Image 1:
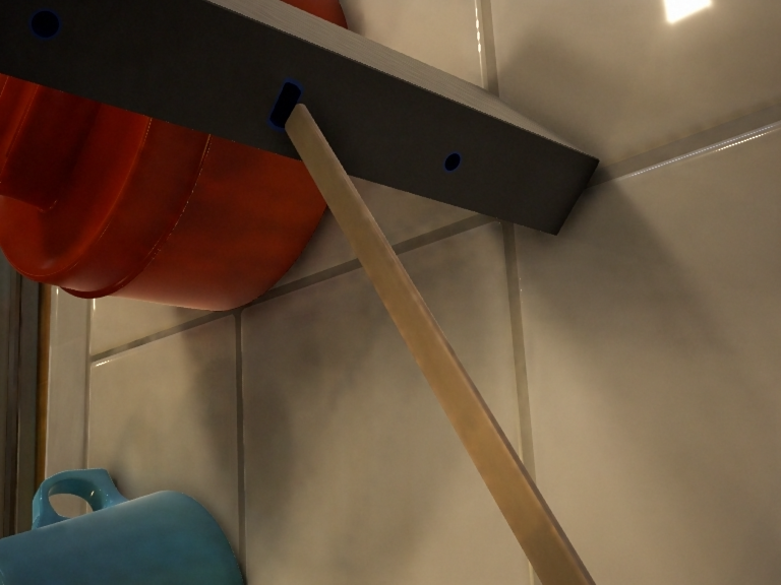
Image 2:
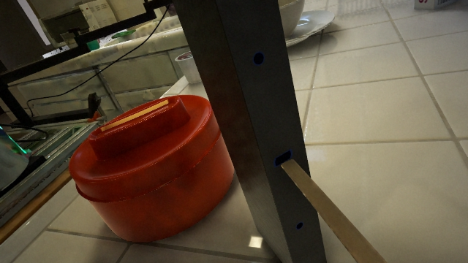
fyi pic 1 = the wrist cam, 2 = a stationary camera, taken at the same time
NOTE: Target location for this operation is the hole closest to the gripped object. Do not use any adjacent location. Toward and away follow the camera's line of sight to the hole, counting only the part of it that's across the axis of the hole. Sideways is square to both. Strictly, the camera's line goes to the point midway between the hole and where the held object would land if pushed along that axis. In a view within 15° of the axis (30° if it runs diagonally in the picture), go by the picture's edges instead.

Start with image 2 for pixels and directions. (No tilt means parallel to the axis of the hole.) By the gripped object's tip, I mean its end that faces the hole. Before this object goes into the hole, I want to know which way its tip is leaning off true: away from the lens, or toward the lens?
Away from the lens

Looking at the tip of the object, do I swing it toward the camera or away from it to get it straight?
Toward

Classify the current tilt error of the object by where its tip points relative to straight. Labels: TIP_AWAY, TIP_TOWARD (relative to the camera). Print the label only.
TIP_AWAY

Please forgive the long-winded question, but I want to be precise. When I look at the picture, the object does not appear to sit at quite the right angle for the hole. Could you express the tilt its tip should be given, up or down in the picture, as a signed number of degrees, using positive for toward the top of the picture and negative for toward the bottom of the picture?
-9.8°

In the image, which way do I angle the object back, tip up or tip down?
Tip down

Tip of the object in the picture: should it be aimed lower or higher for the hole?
lower
